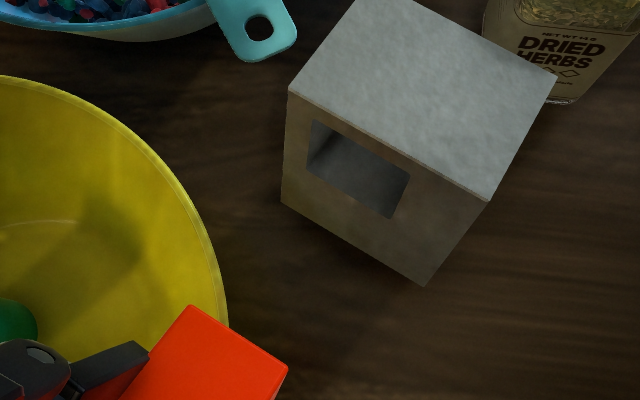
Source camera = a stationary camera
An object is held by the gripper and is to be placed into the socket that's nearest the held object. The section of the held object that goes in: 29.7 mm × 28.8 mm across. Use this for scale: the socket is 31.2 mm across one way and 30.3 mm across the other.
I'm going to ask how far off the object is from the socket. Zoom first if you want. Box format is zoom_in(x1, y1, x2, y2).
zoom_in(120, 10, 510, 400)
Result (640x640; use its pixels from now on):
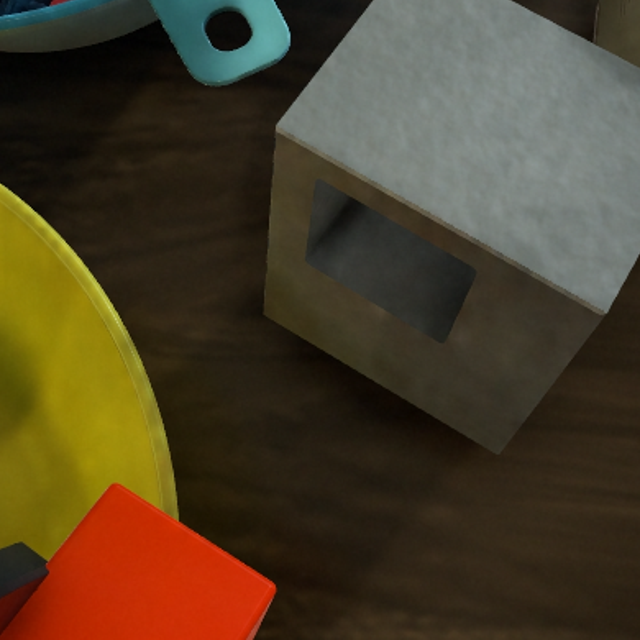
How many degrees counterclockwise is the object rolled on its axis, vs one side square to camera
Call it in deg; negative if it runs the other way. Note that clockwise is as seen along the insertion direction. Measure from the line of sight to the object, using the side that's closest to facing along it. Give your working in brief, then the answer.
Across its leading end, its midline runs from (107, 519) to (263, 620)
Square to the camera, that would run from (109, 515) to (260, 623)
So it's rolled about 7° counterclockwise
Final answer: +7
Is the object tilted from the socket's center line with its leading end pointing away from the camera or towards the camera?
Away
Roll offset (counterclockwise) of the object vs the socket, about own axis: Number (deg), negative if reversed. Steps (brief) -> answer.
Across its leading end, its midline runs from (107, 519) to (263, 620)
Matched to the socket, that would run from (107, 520) to (263, 619)
So it's rolled about 1° clockwise
Final answer: -1
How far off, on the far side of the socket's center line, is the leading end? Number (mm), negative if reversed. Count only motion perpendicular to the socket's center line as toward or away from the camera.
+4.1
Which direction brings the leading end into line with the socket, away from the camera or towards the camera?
Towards
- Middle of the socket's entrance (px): (383, 266)
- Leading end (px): (184, 569)
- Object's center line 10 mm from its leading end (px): (147, 621)
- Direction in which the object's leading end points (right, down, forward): [0.47, -0.64, 0.61]
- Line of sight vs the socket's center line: 63°
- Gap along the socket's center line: 60.6 mm
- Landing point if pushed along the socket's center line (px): (380, 276)
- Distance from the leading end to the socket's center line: 4.2 mm
